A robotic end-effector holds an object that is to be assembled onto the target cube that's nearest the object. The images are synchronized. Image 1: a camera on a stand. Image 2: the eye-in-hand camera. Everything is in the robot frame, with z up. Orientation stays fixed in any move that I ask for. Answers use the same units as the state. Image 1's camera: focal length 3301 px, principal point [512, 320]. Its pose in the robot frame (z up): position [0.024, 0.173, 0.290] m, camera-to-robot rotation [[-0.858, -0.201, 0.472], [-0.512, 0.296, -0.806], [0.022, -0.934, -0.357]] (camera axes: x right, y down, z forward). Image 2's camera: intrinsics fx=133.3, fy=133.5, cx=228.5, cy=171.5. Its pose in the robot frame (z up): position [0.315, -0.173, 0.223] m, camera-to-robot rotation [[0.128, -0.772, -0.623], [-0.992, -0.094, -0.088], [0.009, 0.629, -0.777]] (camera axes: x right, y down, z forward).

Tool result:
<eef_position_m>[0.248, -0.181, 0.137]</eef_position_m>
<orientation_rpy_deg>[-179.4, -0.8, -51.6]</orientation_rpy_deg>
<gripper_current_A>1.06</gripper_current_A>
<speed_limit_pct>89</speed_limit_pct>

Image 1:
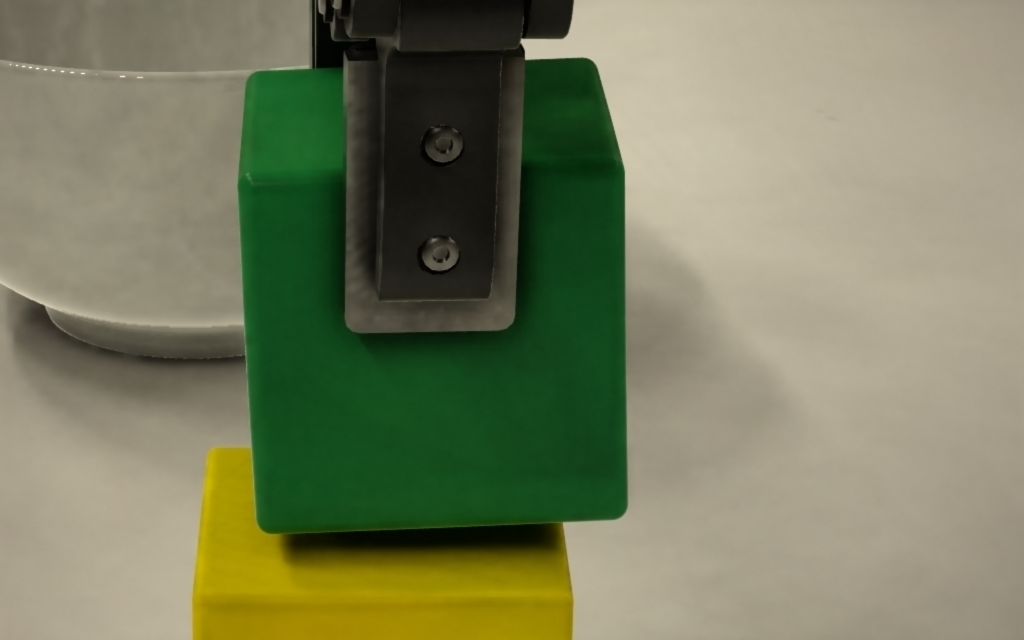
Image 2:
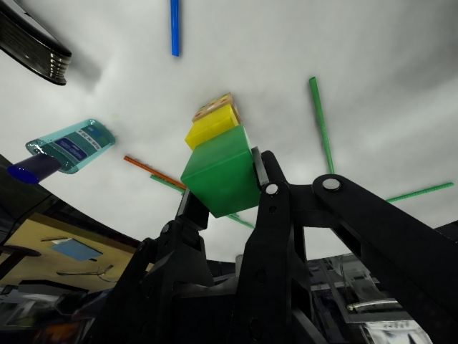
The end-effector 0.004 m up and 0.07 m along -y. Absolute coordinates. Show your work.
Now at [0.248, -0.181, 0.137]
Move by [0.000, -0.070, 0.004]
x: 0.248 + 0.000 = 0.248
y: -0.181 - 0.070 = -0.251
z: 0.137 + 0.004 = 0.141
Answer: [0.248, -0.251, 0.141]
